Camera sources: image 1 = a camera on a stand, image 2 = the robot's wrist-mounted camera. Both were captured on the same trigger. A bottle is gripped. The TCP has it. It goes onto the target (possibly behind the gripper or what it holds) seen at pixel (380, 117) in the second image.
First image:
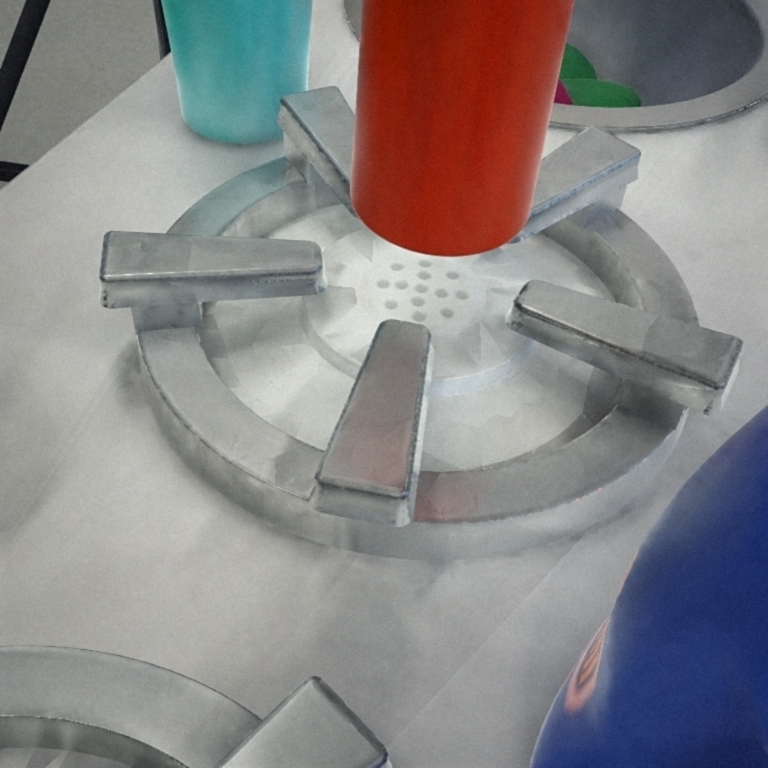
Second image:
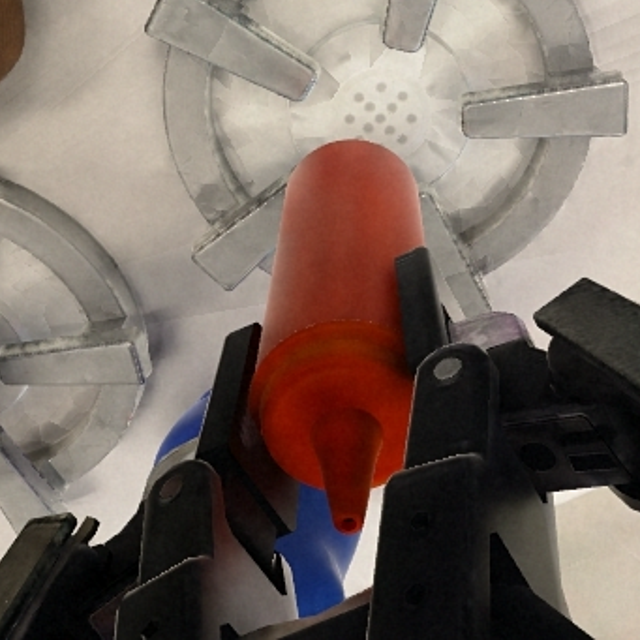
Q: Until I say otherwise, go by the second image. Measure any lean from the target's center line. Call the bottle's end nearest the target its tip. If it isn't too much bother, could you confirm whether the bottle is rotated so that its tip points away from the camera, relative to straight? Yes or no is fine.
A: No
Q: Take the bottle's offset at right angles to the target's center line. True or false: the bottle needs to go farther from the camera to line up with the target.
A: False
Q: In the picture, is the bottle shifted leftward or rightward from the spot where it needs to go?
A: It's shifted leftward.
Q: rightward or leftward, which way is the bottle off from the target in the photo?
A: leftward
